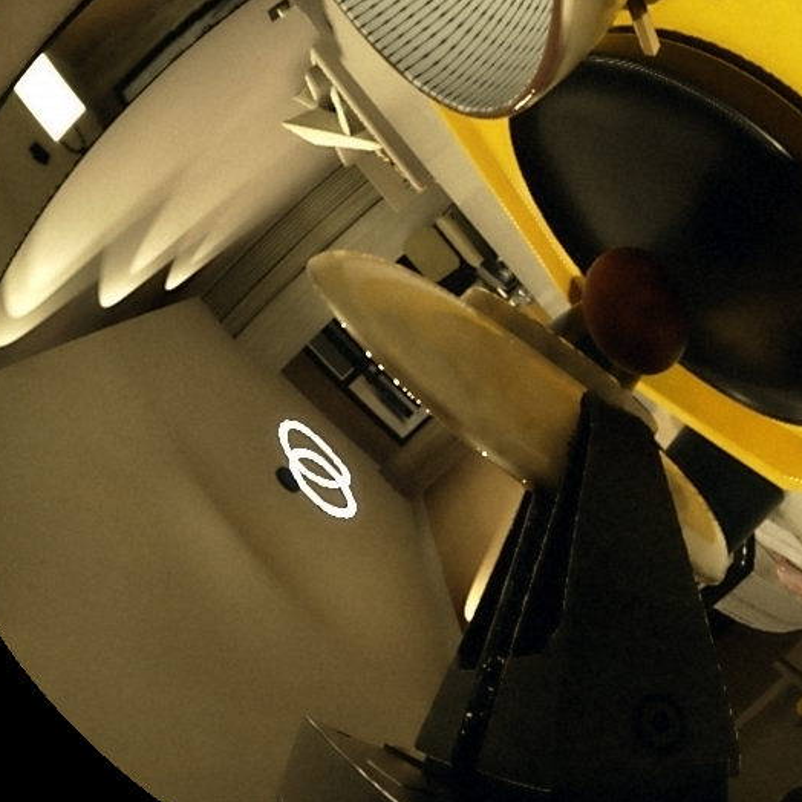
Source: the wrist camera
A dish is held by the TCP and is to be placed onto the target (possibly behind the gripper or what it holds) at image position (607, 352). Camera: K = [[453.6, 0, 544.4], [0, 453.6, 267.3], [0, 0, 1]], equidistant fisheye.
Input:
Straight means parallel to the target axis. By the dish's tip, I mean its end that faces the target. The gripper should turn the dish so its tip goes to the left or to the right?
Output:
So the tip goes to the right.

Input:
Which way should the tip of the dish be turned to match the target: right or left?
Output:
Right

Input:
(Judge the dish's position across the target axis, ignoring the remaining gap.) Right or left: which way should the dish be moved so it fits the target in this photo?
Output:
right

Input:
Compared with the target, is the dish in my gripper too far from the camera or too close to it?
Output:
It's too close to the camera.
